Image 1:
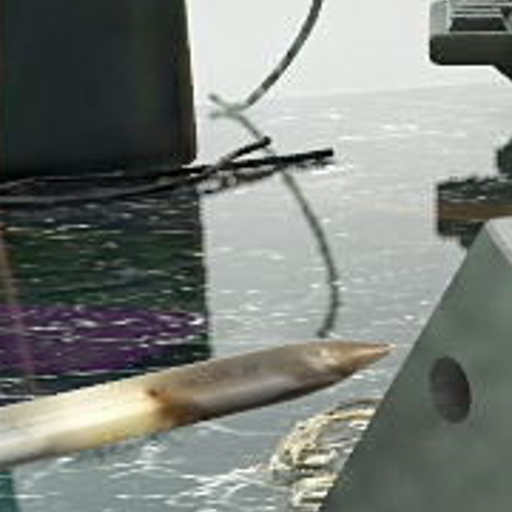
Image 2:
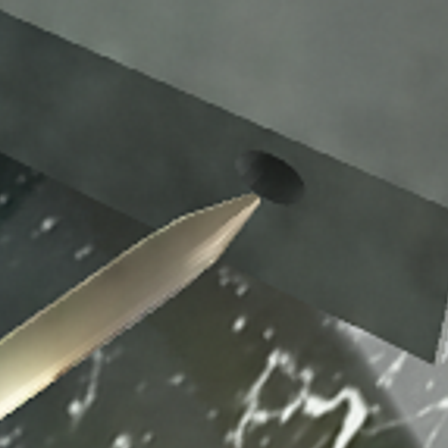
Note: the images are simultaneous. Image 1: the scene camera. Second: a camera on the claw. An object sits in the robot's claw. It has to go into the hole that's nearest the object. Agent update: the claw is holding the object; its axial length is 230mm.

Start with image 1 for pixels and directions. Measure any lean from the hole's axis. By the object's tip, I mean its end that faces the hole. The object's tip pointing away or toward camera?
toward
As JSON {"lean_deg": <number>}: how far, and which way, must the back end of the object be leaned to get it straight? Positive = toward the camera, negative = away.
{"lean_deg": 12}
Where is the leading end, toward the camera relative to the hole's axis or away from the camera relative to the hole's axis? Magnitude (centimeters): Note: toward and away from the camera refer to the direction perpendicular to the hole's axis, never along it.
away, 0.08 cm
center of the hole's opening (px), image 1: (450, 390)
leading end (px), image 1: (387, 349)
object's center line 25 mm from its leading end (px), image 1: (122, 408)
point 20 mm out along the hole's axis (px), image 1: (268, 432)
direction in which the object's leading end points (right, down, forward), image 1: [0.85, -0.23, 0.47]
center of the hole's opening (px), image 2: (270, 177)
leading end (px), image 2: (255, 198)
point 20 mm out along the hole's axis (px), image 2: (122, 345)
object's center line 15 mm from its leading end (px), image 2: (113, 299)
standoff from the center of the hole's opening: 0.53 cm
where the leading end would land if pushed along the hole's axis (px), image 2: (295, 153)
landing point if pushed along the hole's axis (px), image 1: (433, 339)
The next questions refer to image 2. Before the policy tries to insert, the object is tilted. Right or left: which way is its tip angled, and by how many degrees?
Right, 12 degrees
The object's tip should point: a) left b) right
a
